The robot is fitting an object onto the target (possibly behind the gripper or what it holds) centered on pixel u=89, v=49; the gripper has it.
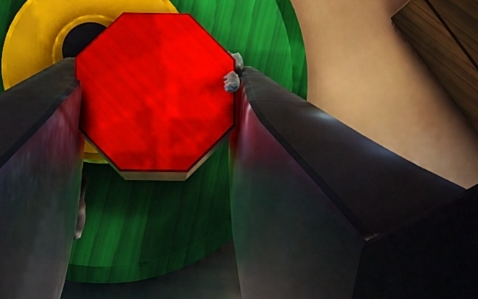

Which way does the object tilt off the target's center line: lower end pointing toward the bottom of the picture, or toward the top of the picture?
down
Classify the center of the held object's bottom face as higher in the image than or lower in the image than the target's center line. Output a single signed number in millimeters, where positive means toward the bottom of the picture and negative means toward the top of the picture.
9
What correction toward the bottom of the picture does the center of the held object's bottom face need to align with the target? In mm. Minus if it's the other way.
-9
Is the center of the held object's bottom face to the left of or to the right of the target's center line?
right
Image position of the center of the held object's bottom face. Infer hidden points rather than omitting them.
(155, 109)
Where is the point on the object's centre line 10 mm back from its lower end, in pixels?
(155, 97)
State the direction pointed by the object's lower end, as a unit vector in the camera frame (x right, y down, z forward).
[-0.02, 0.14, 0.99]
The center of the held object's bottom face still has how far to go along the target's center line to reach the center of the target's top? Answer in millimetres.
Can't tell exactly when looking along the axis: about 0 to 11 mm. A look from the side would help.
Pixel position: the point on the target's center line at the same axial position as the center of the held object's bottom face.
(89, 48)
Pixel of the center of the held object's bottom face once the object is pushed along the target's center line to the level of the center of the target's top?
(156, 109)
